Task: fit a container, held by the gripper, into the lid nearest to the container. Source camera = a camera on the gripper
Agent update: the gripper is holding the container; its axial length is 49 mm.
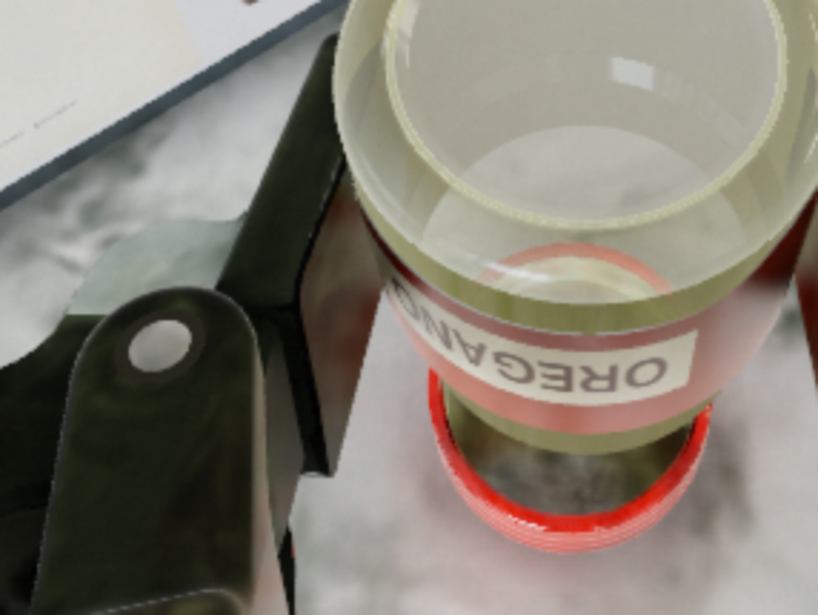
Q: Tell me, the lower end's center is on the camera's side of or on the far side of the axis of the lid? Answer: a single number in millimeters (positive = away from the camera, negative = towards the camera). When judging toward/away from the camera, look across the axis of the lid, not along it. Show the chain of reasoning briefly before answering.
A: Lower end at (584, 274), lid at (569, 374)
Gap along the axis ≈ 48.4 mm
Pushed straight in, it lands at (582, 406)
Its miss has a component of 31.6 px towards the camera
Scale that way ≈ 6.76 px/mm
Offset = 31.6 / 6.76 = 4.7 mm
Final answer: -4.7
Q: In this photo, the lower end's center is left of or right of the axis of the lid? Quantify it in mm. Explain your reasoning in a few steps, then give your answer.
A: Lower end at (584, 274), lid at (569, 374)
Gap along the axis ≈ 48.4 mm
Pushed straight in, it lands at (582, 406)
Its miss has a component of 12.9 px right
Scale that way ≈ 6.59 px/mm
Offset = 12.9 / 6.59 = 2.0 mm
Final answer: 2.0 mm right
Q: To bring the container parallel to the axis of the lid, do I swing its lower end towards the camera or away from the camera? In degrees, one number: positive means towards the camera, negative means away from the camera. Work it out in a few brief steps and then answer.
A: If it were straight, the container would be seen about 23° from end-on
It's seen about 23° from end-on
Its rear end leans 23 - 23 = 0°
Final answer: 0
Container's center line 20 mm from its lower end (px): (584, 195)
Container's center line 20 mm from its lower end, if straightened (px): (585, 196)
